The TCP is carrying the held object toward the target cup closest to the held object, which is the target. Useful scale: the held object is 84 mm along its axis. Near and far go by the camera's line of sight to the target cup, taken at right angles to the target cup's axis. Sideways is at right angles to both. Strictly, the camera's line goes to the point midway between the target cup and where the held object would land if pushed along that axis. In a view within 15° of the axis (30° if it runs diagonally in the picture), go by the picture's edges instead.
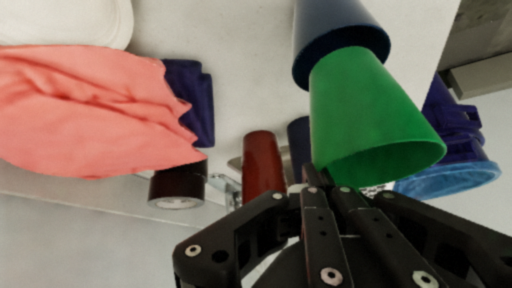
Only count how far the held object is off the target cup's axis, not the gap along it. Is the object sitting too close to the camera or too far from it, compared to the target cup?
Too close
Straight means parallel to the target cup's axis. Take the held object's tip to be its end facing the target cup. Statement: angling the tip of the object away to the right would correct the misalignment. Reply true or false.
true
